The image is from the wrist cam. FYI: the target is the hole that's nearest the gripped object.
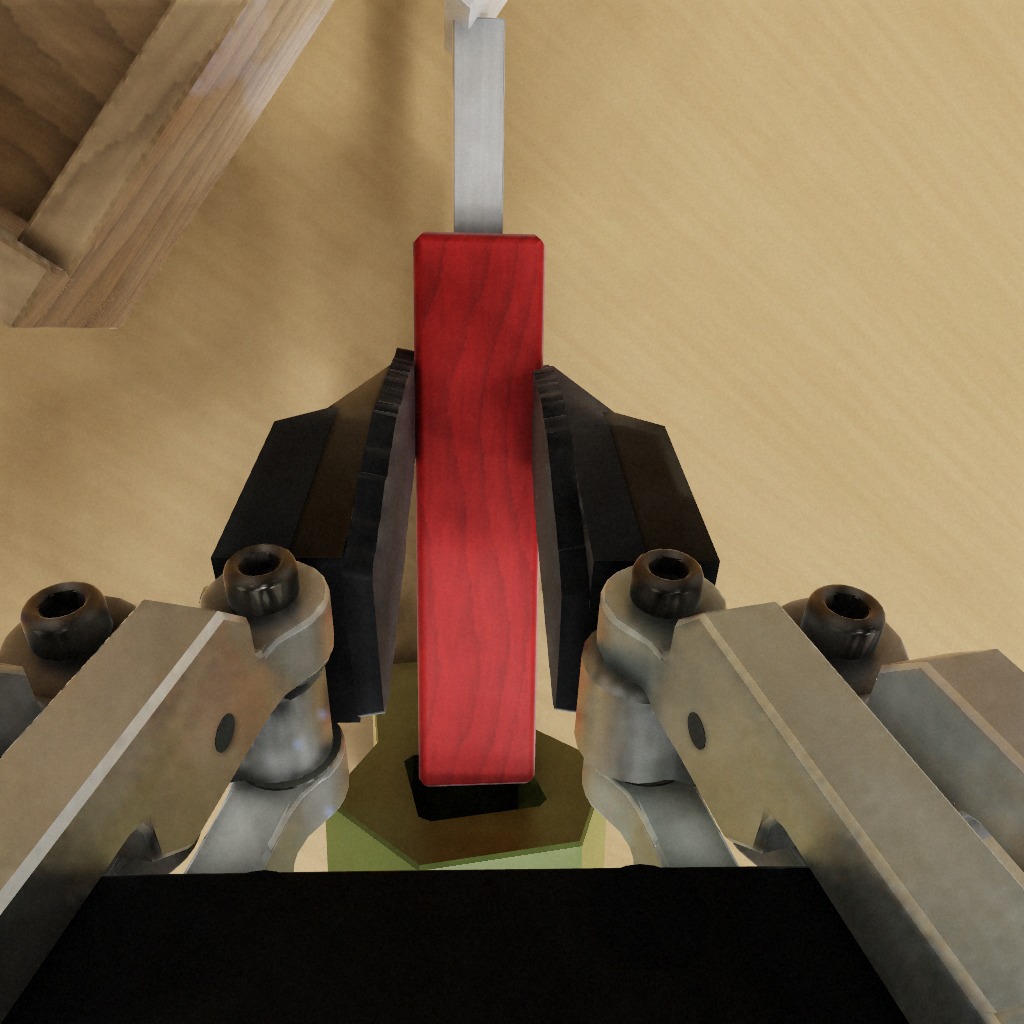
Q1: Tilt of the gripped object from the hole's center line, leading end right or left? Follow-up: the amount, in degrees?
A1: 0 deg
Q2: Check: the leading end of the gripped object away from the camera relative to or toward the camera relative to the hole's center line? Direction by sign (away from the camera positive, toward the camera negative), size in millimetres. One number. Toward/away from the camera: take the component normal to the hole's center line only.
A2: 2
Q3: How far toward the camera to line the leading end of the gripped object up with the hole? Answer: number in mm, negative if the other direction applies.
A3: 2
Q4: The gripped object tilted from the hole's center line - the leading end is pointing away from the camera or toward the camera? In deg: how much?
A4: 0 deg
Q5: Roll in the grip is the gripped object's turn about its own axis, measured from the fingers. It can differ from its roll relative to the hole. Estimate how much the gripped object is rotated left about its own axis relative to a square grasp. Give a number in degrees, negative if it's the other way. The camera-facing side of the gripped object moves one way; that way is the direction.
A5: -3
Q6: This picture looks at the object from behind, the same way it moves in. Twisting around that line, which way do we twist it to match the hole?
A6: Counterclockwise.
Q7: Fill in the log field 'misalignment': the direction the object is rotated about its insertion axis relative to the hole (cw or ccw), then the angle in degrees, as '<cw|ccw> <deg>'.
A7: cw 9
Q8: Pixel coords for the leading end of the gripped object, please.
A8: [474, 760]
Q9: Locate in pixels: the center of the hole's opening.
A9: [472, 779]
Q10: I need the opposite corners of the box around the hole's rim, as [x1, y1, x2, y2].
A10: [402, 743, 549, 822]
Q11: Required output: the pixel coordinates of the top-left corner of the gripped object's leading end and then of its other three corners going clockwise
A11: [420, 736], [523, 733], [535, 788], [418, 792]
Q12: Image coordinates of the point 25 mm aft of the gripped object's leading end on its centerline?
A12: [475, 616]
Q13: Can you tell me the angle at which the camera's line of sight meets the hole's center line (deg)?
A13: 60 deg
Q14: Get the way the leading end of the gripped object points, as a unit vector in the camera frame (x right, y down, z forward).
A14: [-0.01, 0.98, 0.21]
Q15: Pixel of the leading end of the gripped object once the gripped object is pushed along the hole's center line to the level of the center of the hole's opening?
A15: [474, 772]
